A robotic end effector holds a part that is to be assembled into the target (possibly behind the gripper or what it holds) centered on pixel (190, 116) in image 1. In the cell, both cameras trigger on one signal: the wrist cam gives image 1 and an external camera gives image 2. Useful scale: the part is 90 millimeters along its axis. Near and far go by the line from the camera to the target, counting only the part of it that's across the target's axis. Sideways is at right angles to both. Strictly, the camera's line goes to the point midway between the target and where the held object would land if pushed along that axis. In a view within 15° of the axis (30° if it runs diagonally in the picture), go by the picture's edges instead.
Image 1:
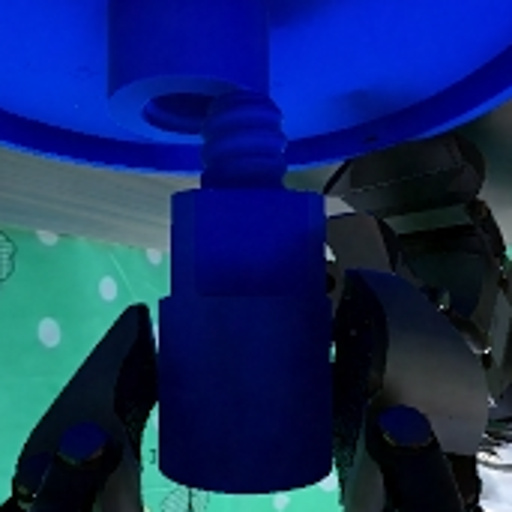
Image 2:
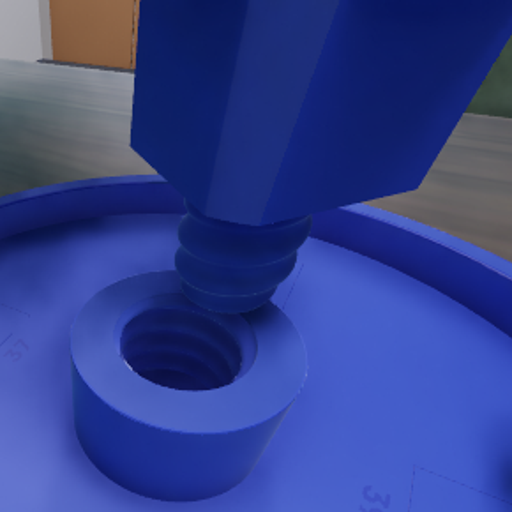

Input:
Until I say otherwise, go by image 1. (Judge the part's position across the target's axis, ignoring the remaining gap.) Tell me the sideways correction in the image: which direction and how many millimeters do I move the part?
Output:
Left, 13.8 mm
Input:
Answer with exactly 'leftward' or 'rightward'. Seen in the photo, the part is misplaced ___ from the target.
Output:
rightward
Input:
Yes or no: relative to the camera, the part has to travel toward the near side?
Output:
No
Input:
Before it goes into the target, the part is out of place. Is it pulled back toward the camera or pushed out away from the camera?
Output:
Pulled back
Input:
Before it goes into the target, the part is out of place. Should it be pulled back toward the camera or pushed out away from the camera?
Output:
Pushed out
